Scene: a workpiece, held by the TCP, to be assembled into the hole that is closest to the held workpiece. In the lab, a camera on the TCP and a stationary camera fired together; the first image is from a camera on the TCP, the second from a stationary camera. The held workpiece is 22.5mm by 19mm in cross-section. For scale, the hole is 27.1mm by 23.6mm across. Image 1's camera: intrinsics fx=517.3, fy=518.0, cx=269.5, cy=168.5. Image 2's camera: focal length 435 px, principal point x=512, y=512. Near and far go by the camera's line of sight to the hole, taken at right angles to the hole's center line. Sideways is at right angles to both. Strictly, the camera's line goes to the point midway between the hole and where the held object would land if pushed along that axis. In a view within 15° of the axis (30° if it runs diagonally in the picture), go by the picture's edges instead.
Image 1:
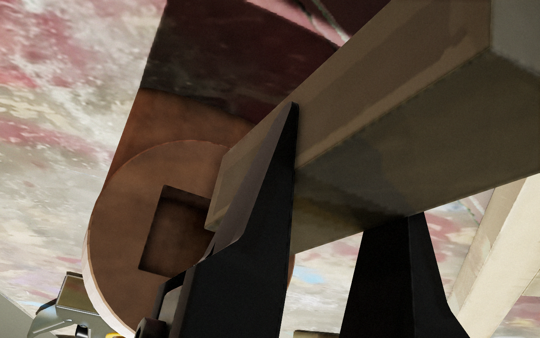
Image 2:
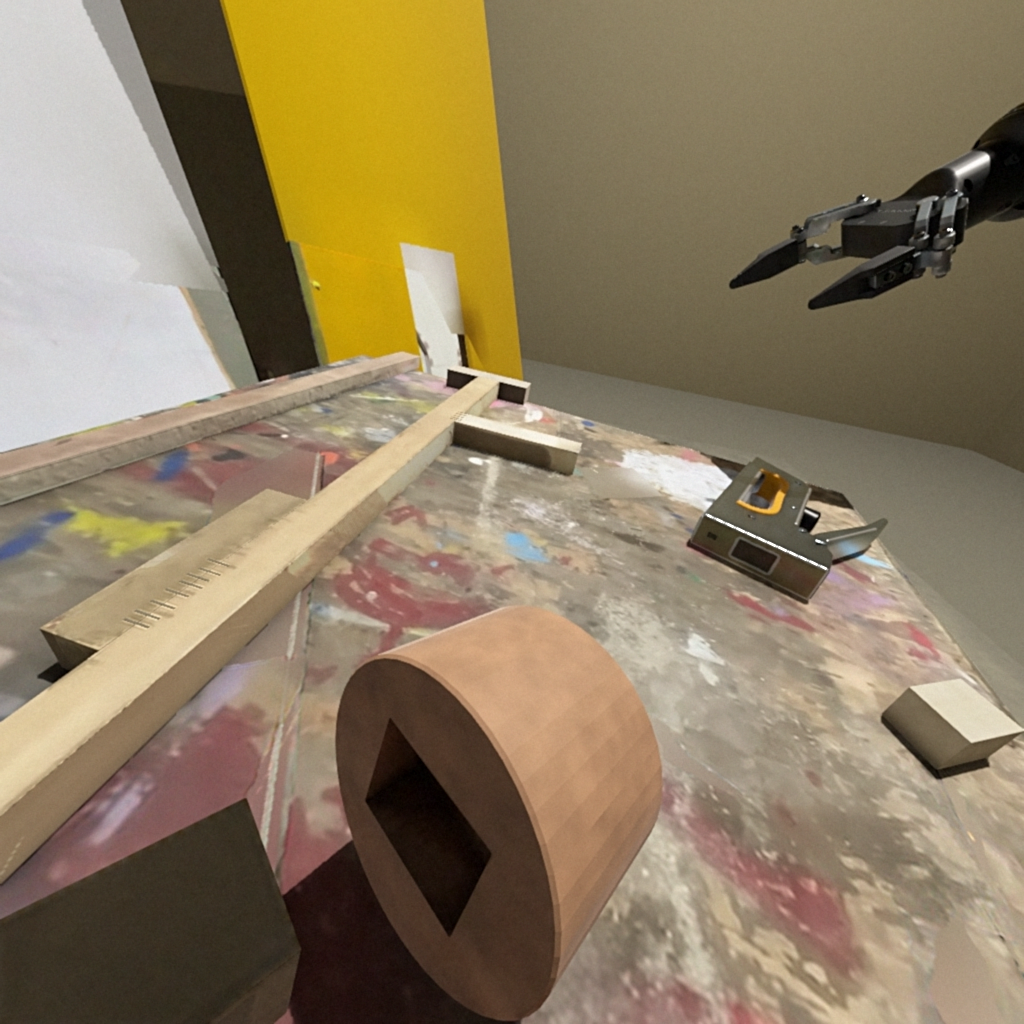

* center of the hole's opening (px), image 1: x=199, y=239
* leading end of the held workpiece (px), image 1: x=255, y=206
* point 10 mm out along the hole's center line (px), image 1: x=209, y=233
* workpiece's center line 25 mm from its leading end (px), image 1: x=304, y=177
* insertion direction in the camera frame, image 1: [-0.37, 0.28, 0.89]
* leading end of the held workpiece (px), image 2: x=266, y=899
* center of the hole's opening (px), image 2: x=418, y=823
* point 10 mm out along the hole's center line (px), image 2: x=365, y=864
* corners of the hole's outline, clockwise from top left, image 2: x=389, y=716, x=492, y=853, x=449, y=938, x=364, y=800
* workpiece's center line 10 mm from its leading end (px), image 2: x=184, y=954
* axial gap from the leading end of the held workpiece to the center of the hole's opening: 20.8 mm
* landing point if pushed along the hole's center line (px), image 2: x=387, y=813
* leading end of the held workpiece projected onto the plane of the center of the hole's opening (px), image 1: x=230, y=222
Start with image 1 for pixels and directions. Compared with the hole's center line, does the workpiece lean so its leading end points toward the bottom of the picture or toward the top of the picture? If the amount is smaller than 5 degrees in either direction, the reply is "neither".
neither
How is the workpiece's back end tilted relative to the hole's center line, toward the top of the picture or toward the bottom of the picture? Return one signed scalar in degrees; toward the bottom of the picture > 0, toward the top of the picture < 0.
-1.2
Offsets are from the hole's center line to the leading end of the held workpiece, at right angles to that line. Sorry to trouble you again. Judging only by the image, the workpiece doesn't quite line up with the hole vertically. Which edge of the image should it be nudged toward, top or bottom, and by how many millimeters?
Bottom, 5.4 mm
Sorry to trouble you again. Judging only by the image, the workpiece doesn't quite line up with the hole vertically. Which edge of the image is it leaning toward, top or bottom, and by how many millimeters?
Top, 5.4 mm
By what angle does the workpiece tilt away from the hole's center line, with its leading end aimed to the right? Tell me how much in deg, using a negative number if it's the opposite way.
-3.3
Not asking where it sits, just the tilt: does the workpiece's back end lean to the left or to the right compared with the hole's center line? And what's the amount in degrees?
3.3 degrees right
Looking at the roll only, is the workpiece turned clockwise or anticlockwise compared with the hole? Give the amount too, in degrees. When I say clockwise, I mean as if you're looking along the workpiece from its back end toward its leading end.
0.5 degrees clockwise
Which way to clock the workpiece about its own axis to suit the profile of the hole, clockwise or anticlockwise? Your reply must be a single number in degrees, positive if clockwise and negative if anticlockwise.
-0.5
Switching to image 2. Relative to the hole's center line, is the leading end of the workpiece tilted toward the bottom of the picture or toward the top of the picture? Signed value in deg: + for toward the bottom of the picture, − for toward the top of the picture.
2.1
